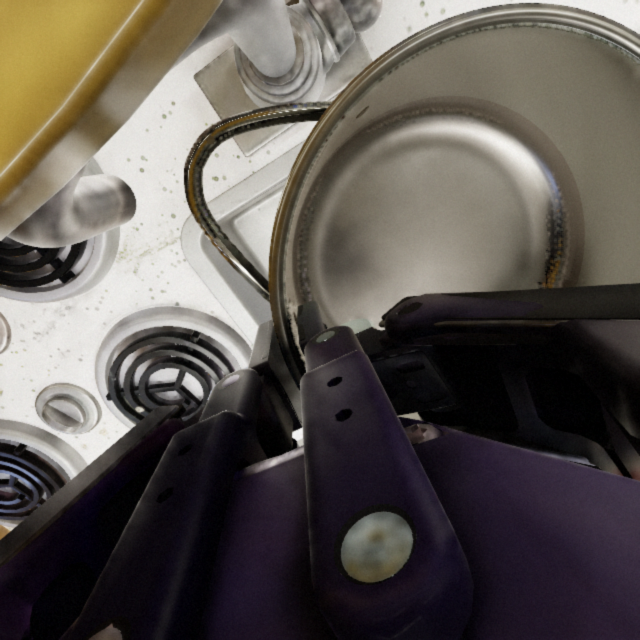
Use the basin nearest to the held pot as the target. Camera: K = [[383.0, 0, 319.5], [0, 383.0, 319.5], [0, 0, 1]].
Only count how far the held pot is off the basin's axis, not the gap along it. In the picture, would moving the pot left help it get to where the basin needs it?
No
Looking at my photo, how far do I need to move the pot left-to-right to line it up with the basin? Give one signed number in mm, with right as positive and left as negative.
+4.3 mm
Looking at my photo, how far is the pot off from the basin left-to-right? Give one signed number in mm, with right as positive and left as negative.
-4.3 mm
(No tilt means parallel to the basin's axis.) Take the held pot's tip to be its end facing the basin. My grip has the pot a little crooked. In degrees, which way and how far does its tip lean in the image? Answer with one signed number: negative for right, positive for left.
3.4°
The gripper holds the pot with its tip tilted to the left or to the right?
The tip is tilted to the left.
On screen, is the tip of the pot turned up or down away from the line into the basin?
down
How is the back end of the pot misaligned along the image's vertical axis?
Tilted up
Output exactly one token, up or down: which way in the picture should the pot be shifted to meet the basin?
down
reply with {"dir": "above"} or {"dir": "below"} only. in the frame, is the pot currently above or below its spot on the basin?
{"dir": "above"}
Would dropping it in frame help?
Yes
